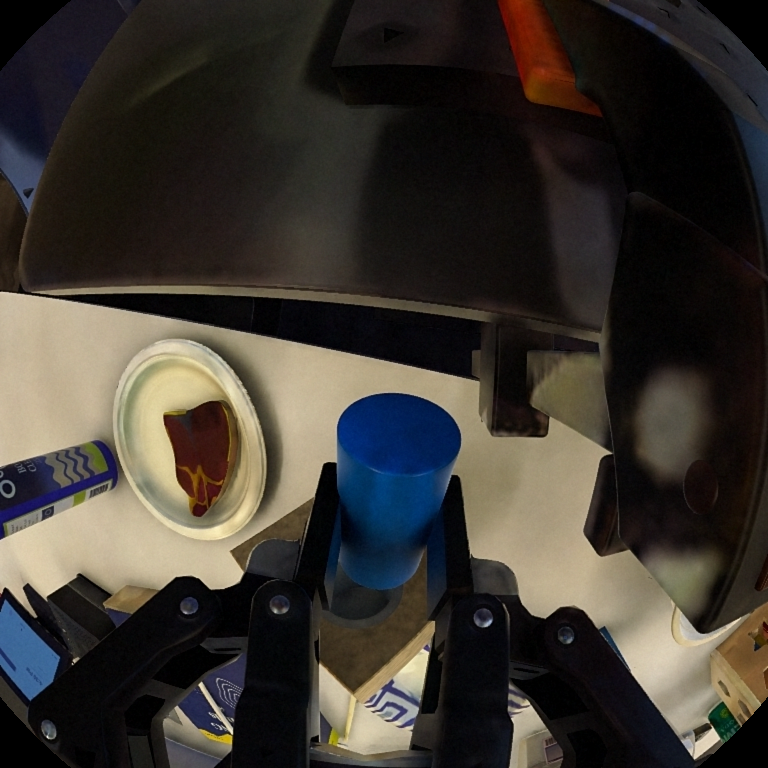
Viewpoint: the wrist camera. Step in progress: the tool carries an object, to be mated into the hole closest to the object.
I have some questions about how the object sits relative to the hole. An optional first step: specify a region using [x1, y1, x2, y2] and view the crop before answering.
[240, 360, 570, 690]
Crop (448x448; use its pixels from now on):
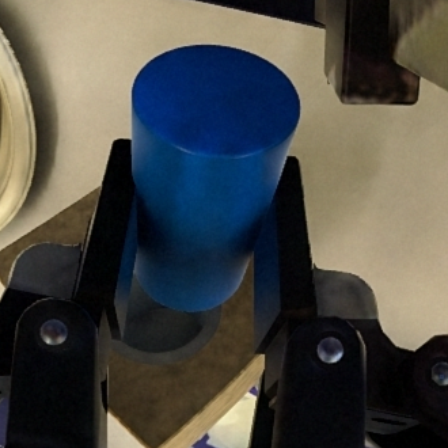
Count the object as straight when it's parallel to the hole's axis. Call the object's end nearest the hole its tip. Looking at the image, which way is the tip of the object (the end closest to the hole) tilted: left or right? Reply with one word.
left
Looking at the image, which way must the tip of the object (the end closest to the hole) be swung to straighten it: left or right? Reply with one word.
right
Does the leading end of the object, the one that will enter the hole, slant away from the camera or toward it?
away
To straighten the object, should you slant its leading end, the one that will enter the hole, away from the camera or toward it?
toward
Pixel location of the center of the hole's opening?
(156, 306)
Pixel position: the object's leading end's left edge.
(133, 266)
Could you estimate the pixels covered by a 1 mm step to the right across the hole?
3.3
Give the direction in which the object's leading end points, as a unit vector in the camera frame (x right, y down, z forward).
[-0.08, 0.83, 0.54]
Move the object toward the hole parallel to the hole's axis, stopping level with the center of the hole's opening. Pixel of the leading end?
(191, 301)
